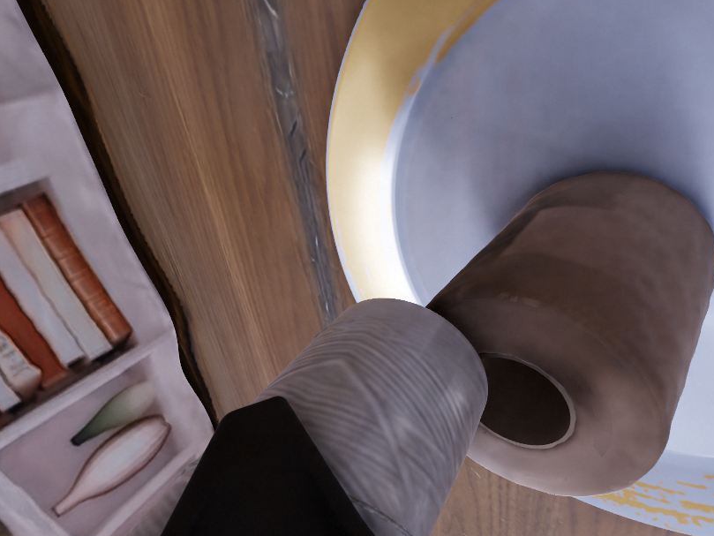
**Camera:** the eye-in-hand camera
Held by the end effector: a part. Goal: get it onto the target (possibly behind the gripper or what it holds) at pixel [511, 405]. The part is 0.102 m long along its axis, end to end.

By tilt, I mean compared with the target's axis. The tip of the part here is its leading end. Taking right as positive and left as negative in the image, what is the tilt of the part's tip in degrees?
-6°
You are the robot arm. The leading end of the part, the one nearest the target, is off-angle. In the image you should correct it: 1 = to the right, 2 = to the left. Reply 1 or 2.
1
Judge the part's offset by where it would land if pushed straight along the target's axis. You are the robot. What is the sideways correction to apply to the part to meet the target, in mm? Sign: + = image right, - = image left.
+29.6 mm
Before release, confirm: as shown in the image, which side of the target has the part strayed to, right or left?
Left
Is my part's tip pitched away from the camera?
Yes.
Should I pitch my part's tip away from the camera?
No.
